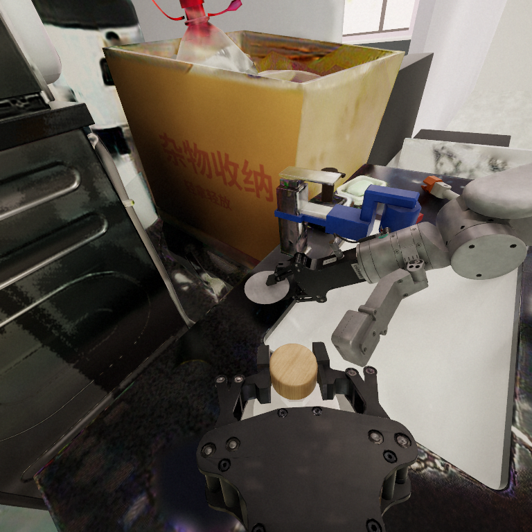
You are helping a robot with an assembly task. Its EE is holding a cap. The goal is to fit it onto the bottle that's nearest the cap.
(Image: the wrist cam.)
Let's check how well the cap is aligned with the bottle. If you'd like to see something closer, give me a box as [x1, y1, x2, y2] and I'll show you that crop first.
[240, 340, 350, 450]
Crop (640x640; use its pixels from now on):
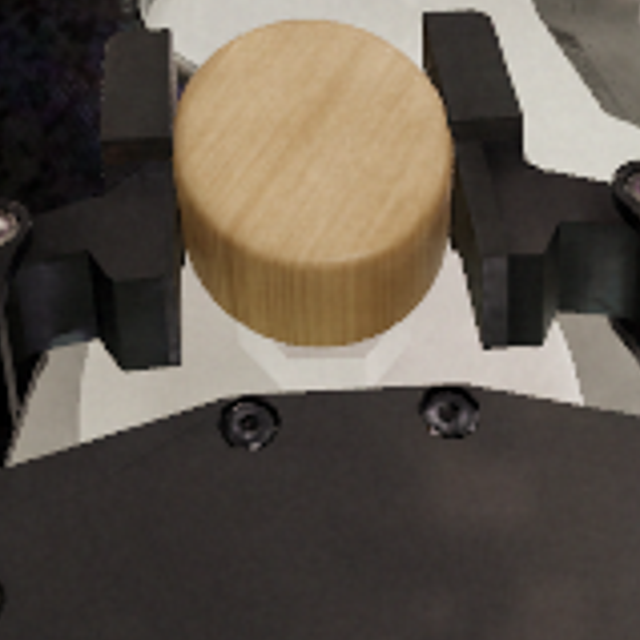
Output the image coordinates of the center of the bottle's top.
(320, 264)
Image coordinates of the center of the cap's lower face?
(313, 215)
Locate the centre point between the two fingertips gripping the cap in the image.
(301, 99)
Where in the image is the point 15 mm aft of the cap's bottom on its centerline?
(310, 138)
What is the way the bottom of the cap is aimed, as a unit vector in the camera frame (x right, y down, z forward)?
[0.08, 0.80, 0.59]
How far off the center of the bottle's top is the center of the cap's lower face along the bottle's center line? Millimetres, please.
30.5 mm
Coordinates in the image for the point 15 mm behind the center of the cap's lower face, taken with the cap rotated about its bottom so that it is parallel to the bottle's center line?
(310, 152)
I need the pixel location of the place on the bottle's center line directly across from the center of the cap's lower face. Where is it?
(315, 154)
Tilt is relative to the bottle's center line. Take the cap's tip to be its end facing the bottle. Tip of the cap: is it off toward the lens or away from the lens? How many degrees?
Toward the lens, 6°
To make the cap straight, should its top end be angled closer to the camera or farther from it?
It should be angled closer to the camera.
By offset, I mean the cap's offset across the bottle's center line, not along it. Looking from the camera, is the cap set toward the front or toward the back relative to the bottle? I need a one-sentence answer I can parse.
It is set toward the front.
